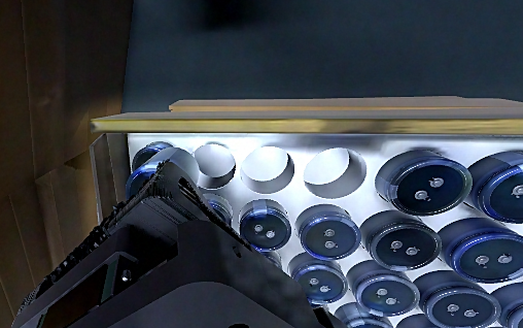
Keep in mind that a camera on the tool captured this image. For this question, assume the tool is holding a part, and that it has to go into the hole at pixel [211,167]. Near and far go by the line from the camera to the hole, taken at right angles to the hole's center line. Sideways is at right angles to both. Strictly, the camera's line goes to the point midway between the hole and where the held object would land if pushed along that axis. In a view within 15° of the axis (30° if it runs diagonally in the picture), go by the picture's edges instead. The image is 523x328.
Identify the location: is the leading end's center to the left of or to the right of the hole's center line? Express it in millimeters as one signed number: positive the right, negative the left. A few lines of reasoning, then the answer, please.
Leading end at [174, 171], hole at [211, 167]
Gap along the axis ≈ 32.4 mm
Pushed straight in, it lands at [182, 161]
Its miss has a component of 27.6 px to the left
Scale that way ≈ 1.17 px/mm
Offset = 27.6 / 1.17 = 23.6 mm
Answer: -23.6
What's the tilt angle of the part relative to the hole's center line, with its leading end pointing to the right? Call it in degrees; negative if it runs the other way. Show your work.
Leading end at [174, 171]
10 mm back along its center line: [171, 176]
If it were straight, that would be at [171, 176]
The difference has a component of 0.1 px to the right
At about 1.39 px/mm, that's 0.1 / 1.39 = 0.1 mm
Its rear end leans asin(0.1 / 10) = 1° that way, so its leading end points to the left
Answer: -1
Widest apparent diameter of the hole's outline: 48 px
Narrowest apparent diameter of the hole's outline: 45 px
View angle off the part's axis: 22°
